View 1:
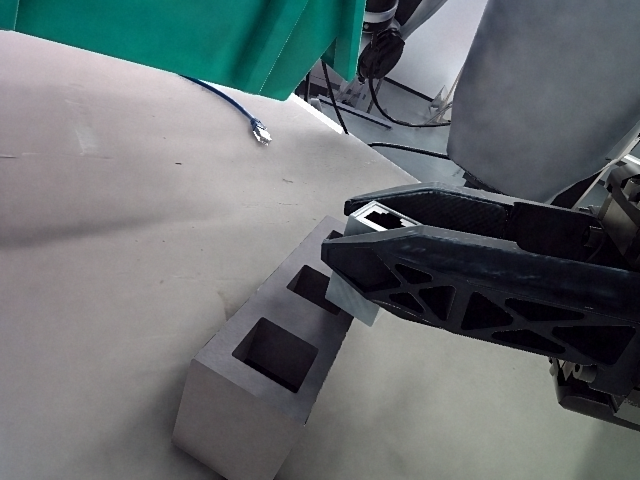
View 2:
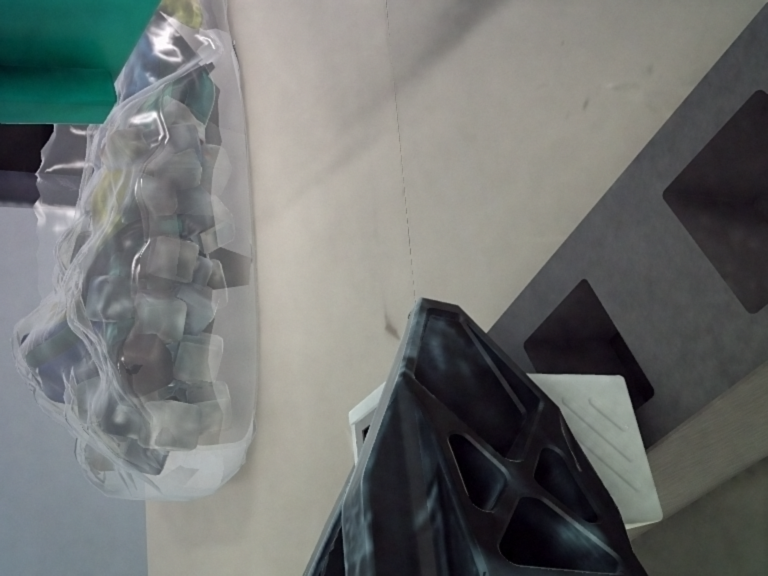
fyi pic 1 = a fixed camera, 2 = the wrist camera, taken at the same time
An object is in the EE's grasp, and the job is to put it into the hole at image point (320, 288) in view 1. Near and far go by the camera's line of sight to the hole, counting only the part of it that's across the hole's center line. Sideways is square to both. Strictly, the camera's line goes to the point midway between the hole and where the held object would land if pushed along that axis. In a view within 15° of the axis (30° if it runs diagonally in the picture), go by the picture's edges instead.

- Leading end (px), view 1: x=358, y=301
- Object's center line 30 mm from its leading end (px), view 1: x=383, y=232
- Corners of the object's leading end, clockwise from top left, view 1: x=323, y=298, x=347, y=278, x=391, y=304, x=370, y=328
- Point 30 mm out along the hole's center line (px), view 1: x=350, y=223
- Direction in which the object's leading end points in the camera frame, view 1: [-0.21, 0.81, 0.54]
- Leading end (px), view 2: x=605, y=459
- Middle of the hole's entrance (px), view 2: x=582, y=366
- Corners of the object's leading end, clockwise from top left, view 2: x=554, y=409, x=626, y=373, x=667, y=520, x=585, y=540
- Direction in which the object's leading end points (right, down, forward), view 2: [0.91, 0.06, 0.41]
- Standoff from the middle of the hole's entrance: 4 mm
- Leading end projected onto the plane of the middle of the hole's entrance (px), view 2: x=624, y=455
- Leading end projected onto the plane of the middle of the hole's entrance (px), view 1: x=353, y=309
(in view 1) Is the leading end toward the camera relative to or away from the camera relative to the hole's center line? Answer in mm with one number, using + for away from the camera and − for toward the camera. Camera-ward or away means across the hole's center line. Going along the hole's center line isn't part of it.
-2
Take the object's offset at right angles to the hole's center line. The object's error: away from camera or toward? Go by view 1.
Toward the camera.
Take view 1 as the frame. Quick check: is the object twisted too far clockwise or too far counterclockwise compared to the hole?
clockwise
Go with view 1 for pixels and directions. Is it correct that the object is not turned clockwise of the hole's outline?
No
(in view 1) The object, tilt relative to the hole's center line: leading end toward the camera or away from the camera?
Away
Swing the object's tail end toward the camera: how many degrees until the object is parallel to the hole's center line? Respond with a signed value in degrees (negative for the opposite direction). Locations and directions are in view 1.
-3
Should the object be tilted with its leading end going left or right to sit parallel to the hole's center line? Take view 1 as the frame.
Left
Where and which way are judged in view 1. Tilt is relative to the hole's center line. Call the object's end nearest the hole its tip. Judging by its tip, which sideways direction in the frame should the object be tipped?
Left
